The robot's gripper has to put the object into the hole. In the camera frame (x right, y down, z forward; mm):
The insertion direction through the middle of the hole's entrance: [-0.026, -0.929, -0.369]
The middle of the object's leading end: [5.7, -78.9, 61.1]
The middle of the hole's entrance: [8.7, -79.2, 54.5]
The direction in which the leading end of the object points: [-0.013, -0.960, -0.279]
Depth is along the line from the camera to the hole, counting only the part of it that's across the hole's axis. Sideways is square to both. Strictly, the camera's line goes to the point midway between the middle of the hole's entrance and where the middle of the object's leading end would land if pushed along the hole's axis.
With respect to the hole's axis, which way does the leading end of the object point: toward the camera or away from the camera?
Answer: Away
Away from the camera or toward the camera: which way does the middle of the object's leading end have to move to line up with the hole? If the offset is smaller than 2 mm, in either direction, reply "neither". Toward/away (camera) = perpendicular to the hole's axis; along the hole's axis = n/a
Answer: Toward
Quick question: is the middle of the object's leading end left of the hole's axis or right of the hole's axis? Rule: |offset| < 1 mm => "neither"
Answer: Left
